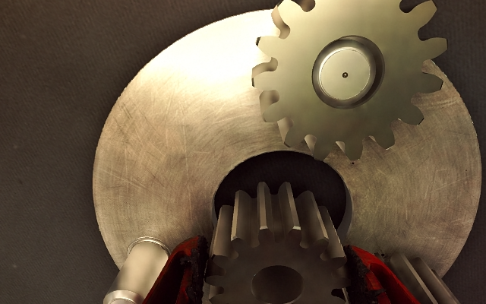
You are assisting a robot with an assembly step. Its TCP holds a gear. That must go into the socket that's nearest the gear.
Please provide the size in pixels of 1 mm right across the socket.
2.8
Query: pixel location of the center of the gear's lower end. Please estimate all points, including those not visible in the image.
(272, 231)
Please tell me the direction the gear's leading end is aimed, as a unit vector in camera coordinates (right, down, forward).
[0.03, -0.39, 0.92]
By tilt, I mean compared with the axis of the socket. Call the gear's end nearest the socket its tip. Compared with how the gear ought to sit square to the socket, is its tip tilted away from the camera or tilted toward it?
Toward it
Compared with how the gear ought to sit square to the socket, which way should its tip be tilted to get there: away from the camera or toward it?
Away from the camera
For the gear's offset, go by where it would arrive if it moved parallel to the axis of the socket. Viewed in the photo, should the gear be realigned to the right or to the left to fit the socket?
Right
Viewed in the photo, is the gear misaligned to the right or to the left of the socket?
Left
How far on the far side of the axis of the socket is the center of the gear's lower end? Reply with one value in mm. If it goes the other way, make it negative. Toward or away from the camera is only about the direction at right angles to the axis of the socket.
+5.2
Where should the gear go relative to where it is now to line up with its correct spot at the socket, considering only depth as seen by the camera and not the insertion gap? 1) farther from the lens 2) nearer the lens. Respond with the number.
2
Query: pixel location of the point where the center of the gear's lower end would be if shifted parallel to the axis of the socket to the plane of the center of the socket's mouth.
(272, 229)
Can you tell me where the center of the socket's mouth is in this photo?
(281, 216)
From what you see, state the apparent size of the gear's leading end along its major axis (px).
117
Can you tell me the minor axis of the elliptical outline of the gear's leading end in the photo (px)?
95
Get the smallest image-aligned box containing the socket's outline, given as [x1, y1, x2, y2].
[211, 151, 352, 272]
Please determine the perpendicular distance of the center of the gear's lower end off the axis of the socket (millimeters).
6.4
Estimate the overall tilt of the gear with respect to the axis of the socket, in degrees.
2
